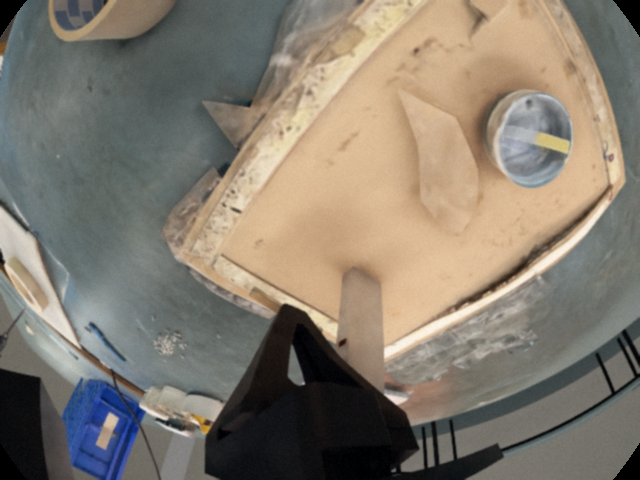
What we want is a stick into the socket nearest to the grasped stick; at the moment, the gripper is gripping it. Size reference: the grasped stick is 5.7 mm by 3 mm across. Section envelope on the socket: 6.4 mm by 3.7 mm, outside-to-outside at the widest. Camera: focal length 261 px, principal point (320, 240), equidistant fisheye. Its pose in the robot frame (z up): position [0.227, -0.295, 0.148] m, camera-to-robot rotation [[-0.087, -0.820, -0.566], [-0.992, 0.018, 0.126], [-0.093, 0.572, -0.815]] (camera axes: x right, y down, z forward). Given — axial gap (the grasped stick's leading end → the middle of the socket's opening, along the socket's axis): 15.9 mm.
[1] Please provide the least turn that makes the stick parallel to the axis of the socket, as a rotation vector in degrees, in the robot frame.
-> [5, -4, -1]
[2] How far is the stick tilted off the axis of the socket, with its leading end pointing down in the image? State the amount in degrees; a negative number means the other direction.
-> +4.7
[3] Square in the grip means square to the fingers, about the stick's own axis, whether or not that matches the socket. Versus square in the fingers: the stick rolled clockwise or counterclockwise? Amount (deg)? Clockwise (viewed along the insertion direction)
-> Unclear from this view: probably between 12.0° clockwise and 34.0° counterclockwise. I'd look again from closer, or from another side.
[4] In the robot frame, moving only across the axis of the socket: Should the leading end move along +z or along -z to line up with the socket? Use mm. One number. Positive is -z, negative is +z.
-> +0.5
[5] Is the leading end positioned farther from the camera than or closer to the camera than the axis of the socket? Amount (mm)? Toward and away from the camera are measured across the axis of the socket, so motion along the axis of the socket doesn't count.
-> Closer, 0.6 mm
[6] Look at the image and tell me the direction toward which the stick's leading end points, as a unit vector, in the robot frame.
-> [-0.63, -0.77, 0.12]
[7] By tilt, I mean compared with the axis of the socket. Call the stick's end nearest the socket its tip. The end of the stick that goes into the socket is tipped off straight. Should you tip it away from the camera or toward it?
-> away
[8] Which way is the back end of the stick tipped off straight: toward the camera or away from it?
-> The back end is tipped away from the camera.
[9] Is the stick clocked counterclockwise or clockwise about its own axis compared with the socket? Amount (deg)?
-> Hard to tell from this view: probably between 19.0° clockwise and 26.0° counterclockwise. A closer look or another angle would help.
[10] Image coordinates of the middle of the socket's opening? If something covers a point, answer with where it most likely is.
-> (342, 342)
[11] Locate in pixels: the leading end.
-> (320, 333)
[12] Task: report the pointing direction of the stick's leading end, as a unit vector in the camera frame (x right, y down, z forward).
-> [0.81, 0.57, 0.16]
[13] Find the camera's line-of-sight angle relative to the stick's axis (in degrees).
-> 69.4°
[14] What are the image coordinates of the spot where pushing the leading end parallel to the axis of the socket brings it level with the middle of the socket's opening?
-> (342, 343)
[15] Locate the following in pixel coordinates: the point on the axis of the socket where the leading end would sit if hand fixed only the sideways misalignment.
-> (319, 332)
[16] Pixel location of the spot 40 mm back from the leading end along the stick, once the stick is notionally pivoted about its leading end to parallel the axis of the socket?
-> (255, 300)
